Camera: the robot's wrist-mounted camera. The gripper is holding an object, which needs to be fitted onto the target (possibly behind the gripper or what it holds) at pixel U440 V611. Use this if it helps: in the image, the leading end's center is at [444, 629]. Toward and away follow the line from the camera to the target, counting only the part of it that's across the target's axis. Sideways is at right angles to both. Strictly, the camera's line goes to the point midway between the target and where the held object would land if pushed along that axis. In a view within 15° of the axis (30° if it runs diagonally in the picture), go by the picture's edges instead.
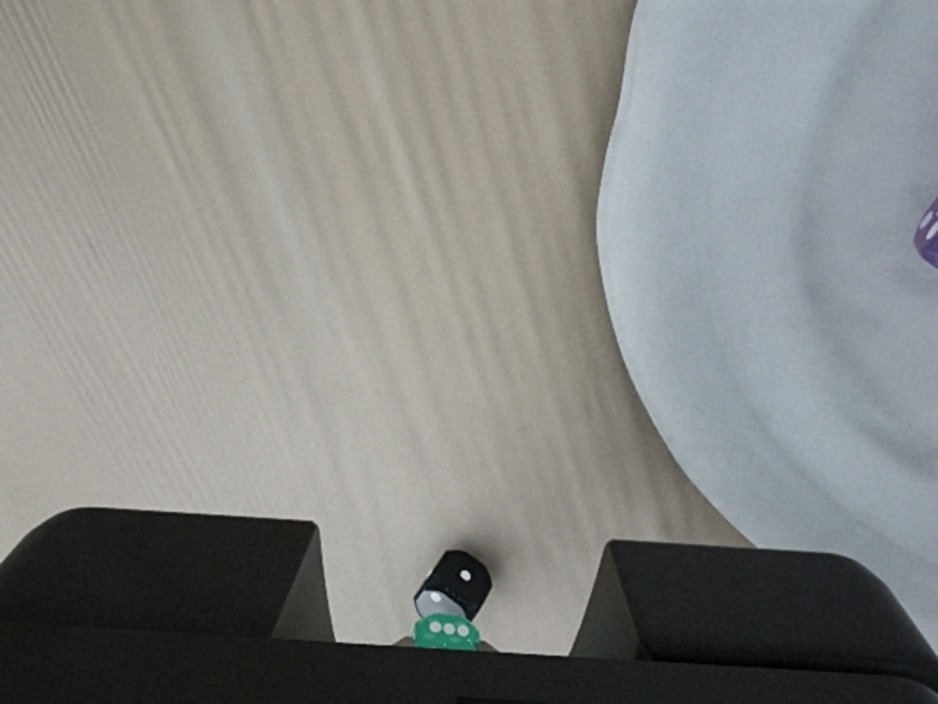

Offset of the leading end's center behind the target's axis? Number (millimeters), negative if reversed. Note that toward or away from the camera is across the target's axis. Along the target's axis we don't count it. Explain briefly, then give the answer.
Leading end at [444, 629], target at [440, 611]
Gap along the axis ≈ 4.4 mm
Pushed straight on, it lands at [452, 615]
Its miss has a component of 3.4 px toward the viewer
Scale that way ≈ 2.88 px/mm
Offset = 3.4 / 2.88 = 1.2 mm
=> -1.2
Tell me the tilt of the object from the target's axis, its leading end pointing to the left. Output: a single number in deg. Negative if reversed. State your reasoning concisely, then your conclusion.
Leading end at [444, 629]
10 mm back along its center line: [442, 672]
If it were straight, that would be at [425, 664]
The difference has a component of 19.1 px to the right
At about 4.79 px/mm, that's 19.1 / 4.79 = 4.0 mm
Its tail end leans asin(4.0 / 10) = 24° that way, so its leading end points to the left
=> 24
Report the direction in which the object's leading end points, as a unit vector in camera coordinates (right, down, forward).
[0.03, -0.59, 0.81]
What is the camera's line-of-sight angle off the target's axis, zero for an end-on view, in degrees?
51
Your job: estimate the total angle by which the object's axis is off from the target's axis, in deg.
24
